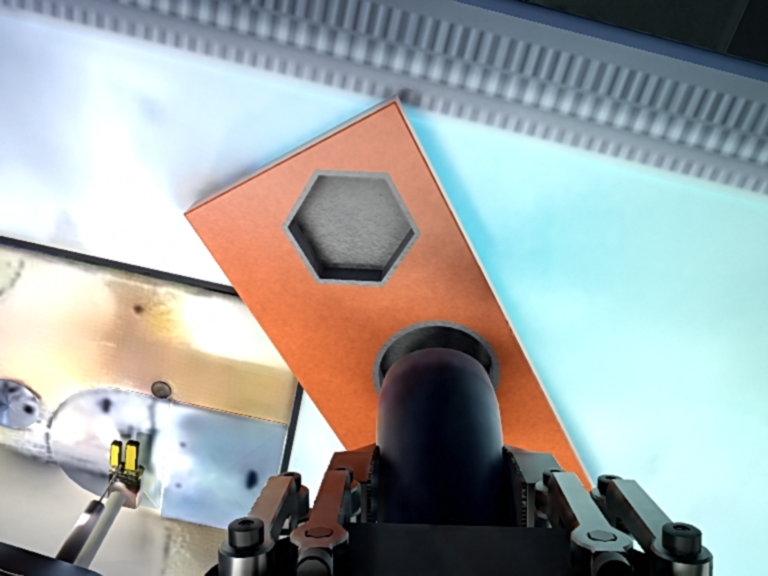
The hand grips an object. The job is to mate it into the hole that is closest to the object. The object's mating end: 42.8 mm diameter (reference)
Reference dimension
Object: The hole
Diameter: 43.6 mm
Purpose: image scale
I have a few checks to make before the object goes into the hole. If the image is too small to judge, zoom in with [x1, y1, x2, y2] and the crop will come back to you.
[290, 266, 600, 576]
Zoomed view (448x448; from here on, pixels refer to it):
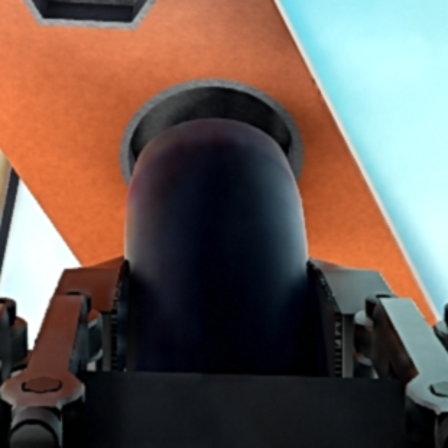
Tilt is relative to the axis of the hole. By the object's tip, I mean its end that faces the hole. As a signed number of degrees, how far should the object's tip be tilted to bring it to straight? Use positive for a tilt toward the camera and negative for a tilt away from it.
-9°
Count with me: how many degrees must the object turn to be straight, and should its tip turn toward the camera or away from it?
9 degrees, away from the camera.
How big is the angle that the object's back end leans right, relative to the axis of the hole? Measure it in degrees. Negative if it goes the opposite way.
0
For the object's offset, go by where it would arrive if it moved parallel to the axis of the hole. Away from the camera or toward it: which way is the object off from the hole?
away
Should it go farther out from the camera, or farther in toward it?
Farther in toward the camera, 2.9 mm.
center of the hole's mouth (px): (211, 159)
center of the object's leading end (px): (211, 174)
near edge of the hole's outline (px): (207, 86)
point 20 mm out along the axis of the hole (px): (213, 205)
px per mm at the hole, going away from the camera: 3.2
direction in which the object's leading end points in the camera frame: [0.03, -0.57, 0.82]
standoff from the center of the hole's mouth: 2.6 mm
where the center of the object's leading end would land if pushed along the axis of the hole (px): (211, 168)
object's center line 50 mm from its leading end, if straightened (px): (218, 308)
